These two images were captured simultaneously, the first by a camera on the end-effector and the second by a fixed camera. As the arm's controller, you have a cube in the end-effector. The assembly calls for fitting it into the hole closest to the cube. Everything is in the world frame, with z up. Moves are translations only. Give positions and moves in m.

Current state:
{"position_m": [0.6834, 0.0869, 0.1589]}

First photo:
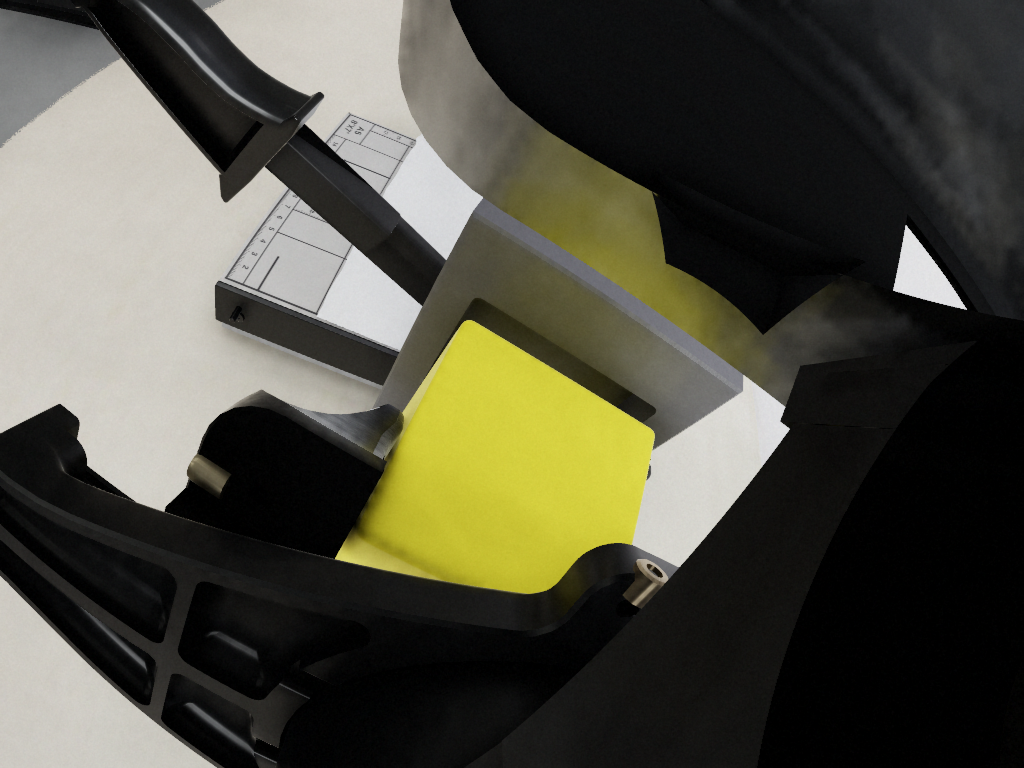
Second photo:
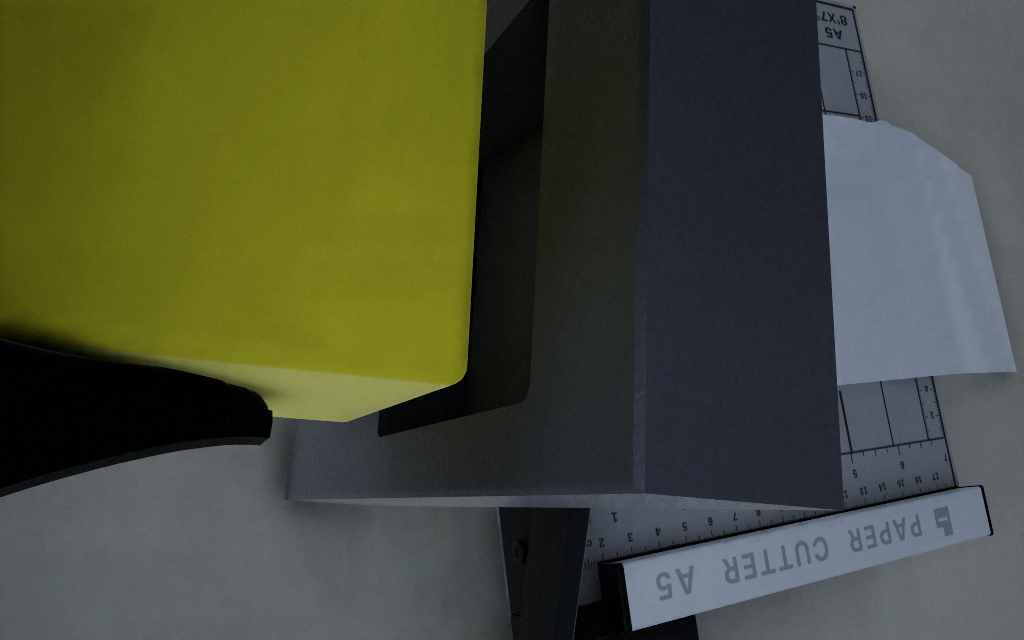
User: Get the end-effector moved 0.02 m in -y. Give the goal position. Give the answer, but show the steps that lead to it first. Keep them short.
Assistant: Now at [0.6834, 0.0869, 0.1589]
Move by [0.0000, -0.0200, 0.0000]
x: 0.6834 + 0.0000 = 0.6834
y: 0.0869 - 0.0200 = 0.0669
z: 0.1589 + 0.0000 = 0.1589
=> [0.6834, 0.0669, 0.1589]
